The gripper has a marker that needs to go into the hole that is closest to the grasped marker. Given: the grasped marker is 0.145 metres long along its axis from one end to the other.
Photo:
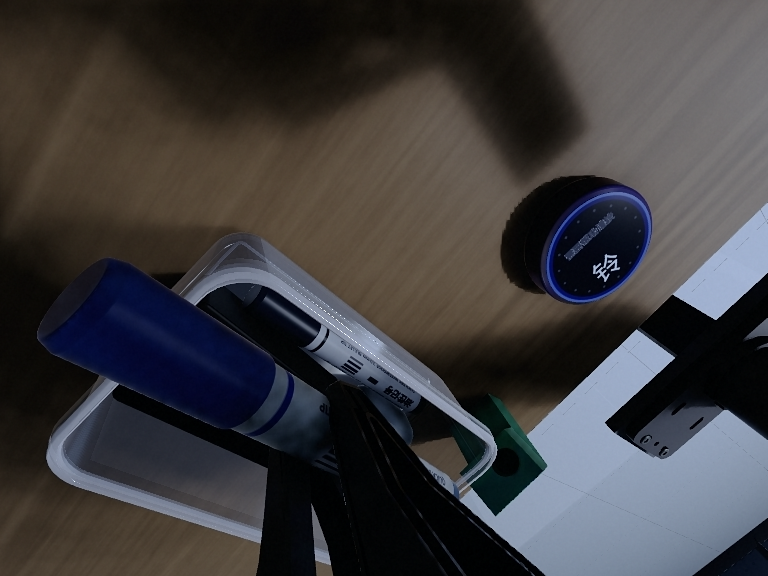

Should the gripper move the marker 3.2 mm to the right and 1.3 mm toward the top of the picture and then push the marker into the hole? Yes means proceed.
No. Tilt the marker's tail end 9° to the right and 21° toward the bottom of the picture, pivoting on its leading end. Then make that move, and guide it straight in.
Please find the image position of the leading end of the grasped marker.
(442, 498)
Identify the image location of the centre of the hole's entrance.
(505, 462)
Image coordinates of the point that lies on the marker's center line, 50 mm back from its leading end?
(372, 461)
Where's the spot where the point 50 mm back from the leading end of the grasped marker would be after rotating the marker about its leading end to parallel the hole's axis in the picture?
(389, 530)
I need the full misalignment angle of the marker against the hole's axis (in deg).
23°
